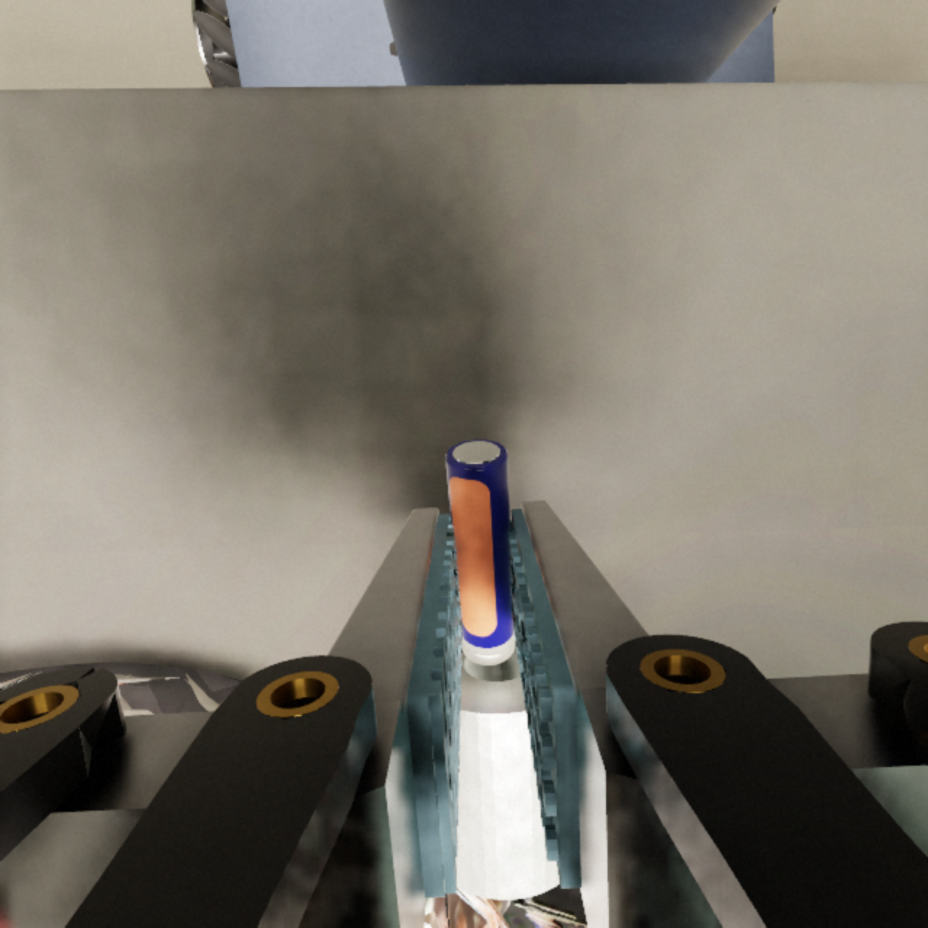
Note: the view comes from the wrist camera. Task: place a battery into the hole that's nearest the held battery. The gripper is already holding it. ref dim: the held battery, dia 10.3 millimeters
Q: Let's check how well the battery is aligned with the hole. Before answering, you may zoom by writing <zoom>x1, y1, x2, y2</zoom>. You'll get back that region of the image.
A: <zoom>350, 420, 660, 730</zoom>
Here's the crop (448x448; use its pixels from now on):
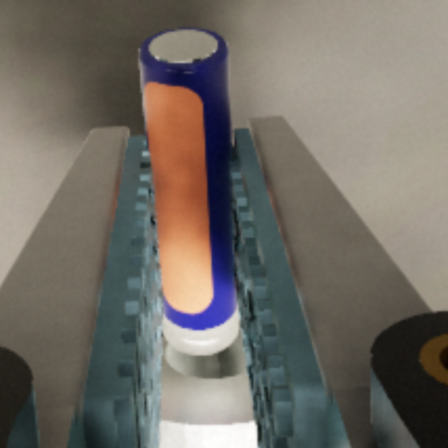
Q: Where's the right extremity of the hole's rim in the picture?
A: (262, 350)
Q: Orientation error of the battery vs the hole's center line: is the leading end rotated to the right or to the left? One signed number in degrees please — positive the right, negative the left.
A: 1
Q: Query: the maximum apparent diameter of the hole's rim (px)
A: 98 px
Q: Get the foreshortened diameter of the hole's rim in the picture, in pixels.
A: 51 px
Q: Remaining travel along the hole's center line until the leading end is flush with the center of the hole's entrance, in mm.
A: 2.9 mm
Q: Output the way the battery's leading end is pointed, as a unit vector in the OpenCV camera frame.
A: [0.07, 0.88, 0.47]
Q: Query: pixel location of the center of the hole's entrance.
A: (213, 351)
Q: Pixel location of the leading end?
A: (201, 335)
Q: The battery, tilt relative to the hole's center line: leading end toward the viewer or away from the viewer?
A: Away
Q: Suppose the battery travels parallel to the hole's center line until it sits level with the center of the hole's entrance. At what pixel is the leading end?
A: (202, 354)
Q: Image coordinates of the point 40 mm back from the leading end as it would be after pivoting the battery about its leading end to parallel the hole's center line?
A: (188, 47)
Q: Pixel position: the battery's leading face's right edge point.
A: (238, 333)
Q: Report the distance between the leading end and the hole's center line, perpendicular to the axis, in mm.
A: 1.7 mm
